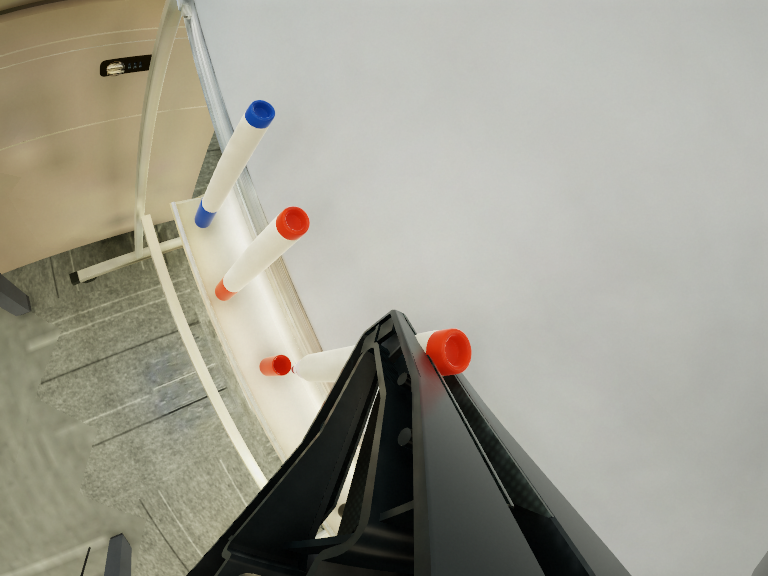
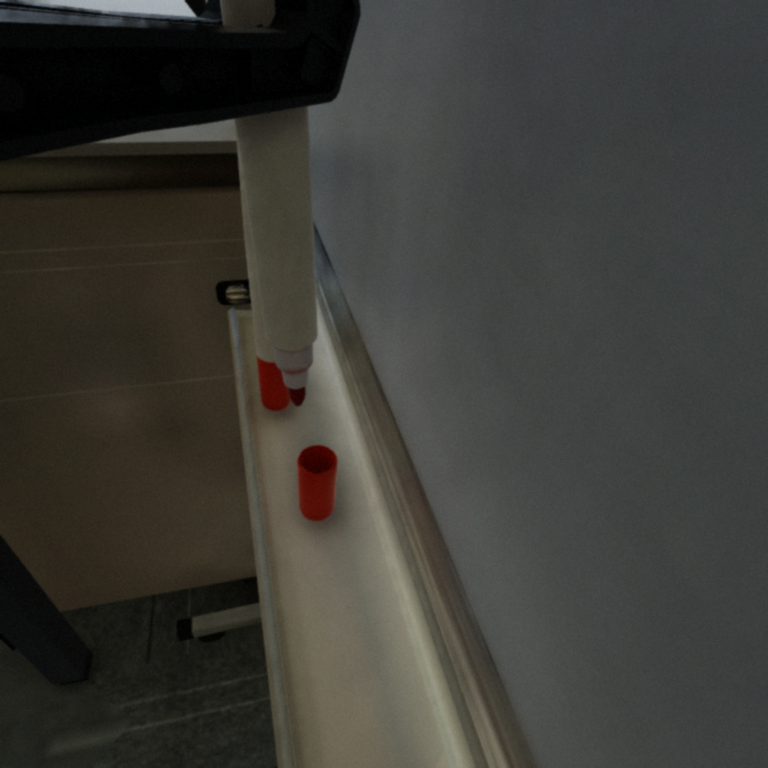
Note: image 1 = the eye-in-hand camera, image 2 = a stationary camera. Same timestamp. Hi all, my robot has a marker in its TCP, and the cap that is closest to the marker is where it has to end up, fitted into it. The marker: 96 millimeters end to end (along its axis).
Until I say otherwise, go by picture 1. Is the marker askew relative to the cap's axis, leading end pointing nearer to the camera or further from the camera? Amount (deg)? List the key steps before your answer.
Leading end at (292, 369)
50 mm back along its center line: (349, 364)
If it were straight, that would be at (352, 364)
The difference has a component of 2.9 px nearer to the camera
At about 2.69 px/mm, that's 2.9 / 2.69 = 1.1 mm
Its back end leans asin(1.1 / 50) = 1° that way, so its leading end points further from the camera
Final answer: 1° further

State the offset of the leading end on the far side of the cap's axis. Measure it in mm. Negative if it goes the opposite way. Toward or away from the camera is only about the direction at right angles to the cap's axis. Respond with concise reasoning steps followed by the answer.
Picture 1: leading end at (292, 369), cap at (281, 365)
Picture 2: leading end at (298, 404), cap at (317, 459)
Let g be the gap along the axis, d the offset away from picture 1's camera, and s the offset downward in picture 1
s ≈ 2.7 mm
In picture 1 it looks 4.5 mm out along the axis: 0.35 g + 0.94 d - 0.02 s = 4.5
In picture 2 it looks 12.9 mm out along the axis: 0.64 g - 0.15 d - 0.76 s = 12.9
Solving: g = 22.5 mm, d = -3.5 mm
Final answer: -3.5

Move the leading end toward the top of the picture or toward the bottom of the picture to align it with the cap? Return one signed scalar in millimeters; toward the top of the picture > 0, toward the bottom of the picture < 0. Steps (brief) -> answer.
Leading end at (292, 369), cap at (281, 365)
Gap along the axis ≈ 22.6 mm
Pushed straight in, it lands at (275, 371)
Its miss has a component of 5.4 px toward the bottom of the picture
Scale that way ≈ 2.01 px/mm
Offset = 5.4 / 2.01 = 2.7 mm
Final answer: 2.7

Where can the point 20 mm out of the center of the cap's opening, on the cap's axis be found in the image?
(297, 363)

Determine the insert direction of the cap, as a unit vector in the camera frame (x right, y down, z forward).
[-0.60, 0.23, 0.77]

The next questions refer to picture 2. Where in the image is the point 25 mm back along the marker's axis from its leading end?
(290, 316)

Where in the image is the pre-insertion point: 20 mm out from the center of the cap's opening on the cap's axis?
(315, 406)

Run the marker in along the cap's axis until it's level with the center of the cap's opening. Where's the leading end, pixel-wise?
(302, 465)

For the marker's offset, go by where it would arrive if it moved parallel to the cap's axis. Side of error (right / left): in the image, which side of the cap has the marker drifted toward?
Left

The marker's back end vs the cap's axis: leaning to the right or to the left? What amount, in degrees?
1° left

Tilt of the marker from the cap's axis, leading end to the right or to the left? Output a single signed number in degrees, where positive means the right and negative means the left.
1
